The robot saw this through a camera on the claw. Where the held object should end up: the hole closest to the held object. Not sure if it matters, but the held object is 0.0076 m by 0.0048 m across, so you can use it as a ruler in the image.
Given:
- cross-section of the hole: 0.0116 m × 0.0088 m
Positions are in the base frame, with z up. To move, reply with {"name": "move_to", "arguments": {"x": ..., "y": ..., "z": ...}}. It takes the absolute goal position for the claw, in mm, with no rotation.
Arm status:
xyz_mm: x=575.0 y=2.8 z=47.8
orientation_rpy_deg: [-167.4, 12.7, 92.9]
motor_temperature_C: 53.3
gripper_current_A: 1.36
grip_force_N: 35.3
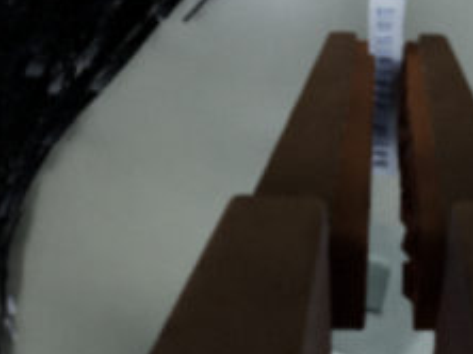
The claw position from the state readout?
x=575.0 y=2.8 z=47.8

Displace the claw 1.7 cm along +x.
{"name": "move_to", "arguments": {"x": 592.0, "y": 2.8, "z": 47.8}}
